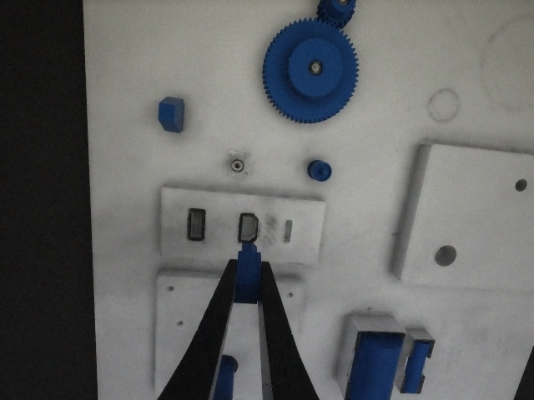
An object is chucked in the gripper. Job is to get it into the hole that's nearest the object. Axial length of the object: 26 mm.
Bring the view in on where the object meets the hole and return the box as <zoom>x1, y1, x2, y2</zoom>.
<zoom>190, 200, 300, 310</zoom>
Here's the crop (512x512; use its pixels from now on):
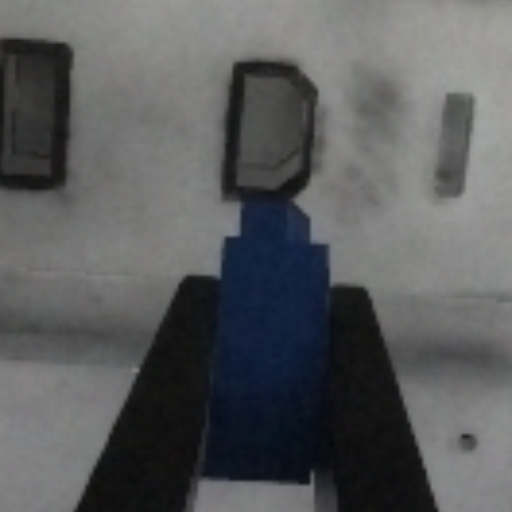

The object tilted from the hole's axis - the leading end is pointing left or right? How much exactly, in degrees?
2° right

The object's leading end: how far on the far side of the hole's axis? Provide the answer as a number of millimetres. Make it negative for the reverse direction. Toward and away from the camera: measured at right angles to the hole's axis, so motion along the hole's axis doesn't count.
2.8

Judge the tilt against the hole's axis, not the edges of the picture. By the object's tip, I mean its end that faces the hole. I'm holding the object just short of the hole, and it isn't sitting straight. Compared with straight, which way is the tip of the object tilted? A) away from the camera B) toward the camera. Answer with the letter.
B

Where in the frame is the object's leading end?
(271, 251)

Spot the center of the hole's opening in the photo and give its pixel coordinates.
(272, 134)

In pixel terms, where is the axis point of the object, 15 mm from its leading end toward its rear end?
(267, 336)

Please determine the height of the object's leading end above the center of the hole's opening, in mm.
37.0

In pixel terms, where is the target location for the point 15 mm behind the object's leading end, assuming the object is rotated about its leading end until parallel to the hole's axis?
(271, 306)

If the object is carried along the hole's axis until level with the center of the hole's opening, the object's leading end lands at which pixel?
(271, 151)
